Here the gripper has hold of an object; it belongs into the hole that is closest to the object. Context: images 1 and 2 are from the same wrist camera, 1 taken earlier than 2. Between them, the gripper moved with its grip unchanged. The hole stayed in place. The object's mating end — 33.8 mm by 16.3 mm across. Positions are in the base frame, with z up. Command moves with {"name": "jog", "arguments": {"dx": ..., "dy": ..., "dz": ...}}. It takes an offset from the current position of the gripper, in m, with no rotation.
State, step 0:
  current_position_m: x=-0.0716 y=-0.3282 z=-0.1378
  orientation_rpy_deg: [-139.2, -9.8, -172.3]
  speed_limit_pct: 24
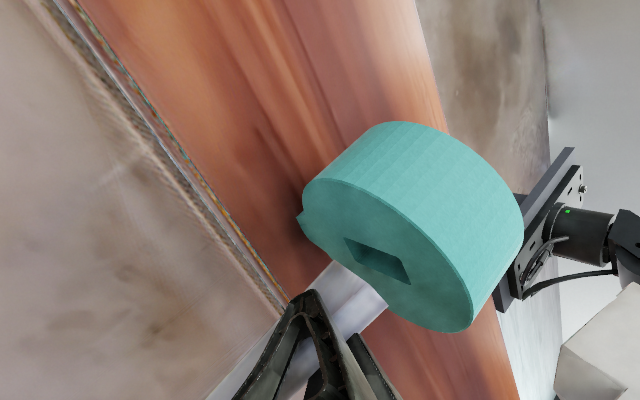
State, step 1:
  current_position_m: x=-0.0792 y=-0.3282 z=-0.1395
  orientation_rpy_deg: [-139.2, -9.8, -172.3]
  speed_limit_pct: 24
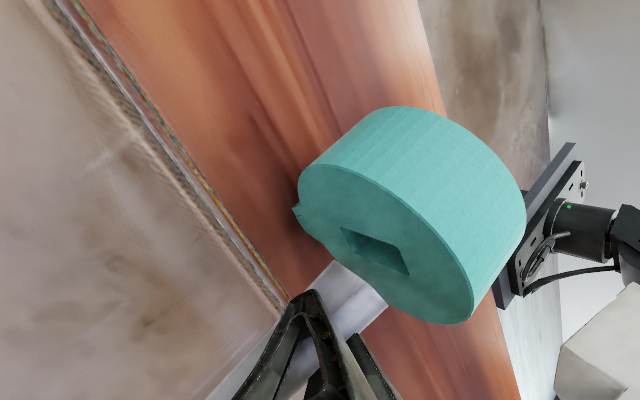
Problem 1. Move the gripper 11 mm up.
{"name": "jog", "arguments": {"dx": 0.0000, "dy": 0.0000, "dz": 0.0110}}
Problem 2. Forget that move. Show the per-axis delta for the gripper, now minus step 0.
x=-0.0076 y=0.0000 z=-0.0017
